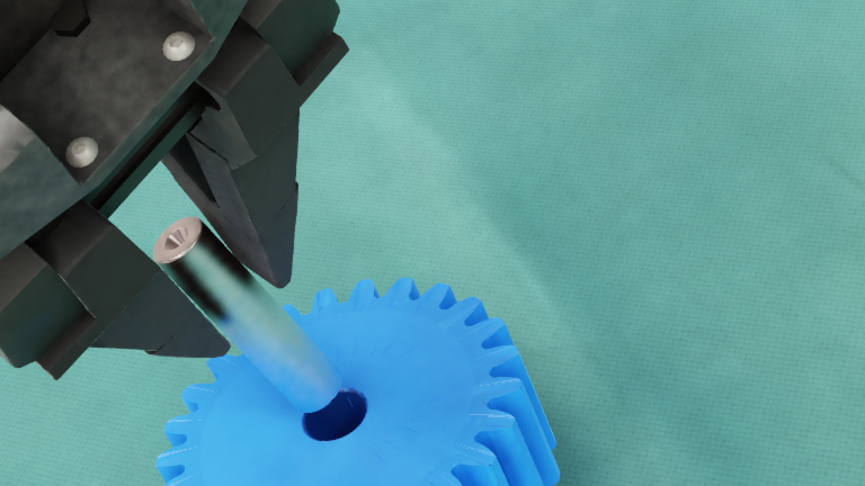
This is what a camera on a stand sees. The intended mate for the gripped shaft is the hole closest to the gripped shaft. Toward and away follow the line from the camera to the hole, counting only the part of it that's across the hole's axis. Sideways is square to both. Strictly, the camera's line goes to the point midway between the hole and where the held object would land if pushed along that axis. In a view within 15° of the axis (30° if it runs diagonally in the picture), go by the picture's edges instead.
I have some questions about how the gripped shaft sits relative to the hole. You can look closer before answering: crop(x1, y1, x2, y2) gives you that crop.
crop(160, 220, 420, 480)
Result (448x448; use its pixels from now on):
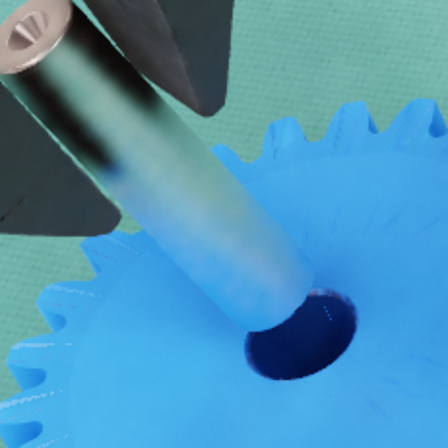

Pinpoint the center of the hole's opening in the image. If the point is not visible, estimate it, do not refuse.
(301,333)

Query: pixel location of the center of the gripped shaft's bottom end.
(275,293)

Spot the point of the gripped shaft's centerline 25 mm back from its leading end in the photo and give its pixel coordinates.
(156,167)

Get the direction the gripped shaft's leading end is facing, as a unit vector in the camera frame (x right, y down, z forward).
[0.52, 0.63, 0.57]

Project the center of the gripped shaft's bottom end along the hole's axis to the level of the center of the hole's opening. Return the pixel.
(288,320)

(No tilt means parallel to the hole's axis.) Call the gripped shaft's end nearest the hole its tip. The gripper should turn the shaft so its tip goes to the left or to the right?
So the tip goes to the left.

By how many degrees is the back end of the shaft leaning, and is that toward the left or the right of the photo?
13°, toward the left.

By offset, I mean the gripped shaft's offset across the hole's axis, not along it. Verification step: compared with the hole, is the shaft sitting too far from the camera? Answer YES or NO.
YES

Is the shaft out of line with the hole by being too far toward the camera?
No
